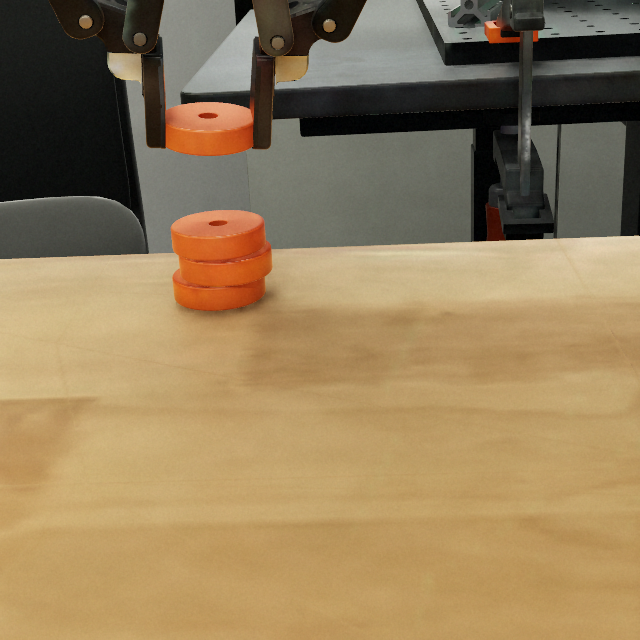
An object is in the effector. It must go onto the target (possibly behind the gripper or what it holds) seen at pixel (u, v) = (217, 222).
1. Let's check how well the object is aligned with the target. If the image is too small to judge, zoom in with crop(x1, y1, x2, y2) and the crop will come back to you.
crop(90, 80, 260, 250)
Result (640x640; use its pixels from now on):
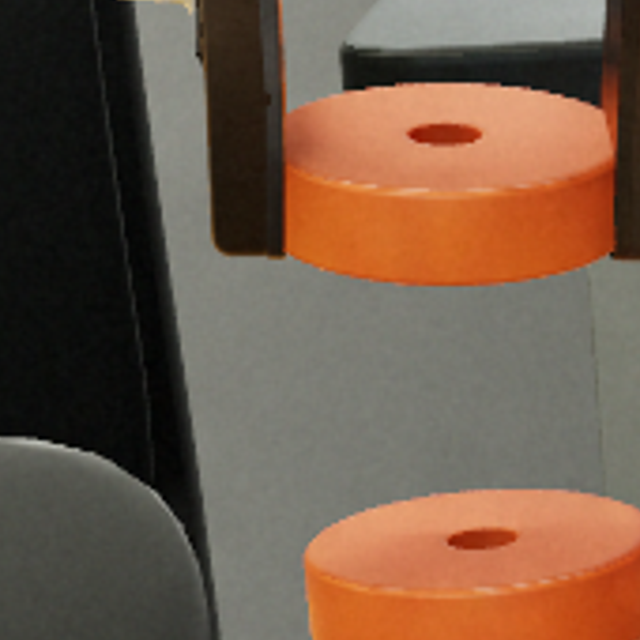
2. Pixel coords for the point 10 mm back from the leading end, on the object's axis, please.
(447, 135)
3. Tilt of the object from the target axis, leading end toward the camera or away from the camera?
Away
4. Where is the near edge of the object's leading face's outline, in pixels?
(453, 292)
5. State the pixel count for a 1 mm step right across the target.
9.6
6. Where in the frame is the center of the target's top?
(480, 537)
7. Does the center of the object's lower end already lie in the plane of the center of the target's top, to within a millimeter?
No
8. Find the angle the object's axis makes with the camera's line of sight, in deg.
71
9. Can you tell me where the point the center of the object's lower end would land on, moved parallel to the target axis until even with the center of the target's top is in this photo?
(476, 536)
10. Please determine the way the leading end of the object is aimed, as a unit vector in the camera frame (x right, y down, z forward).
[-0.03, 0.88, 0.47]
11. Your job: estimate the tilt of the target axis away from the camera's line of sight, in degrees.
73
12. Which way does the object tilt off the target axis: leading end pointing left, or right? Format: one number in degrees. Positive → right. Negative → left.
-4
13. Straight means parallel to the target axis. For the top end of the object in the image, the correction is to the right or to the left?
left
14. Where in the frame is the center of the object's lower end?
(449, 231)
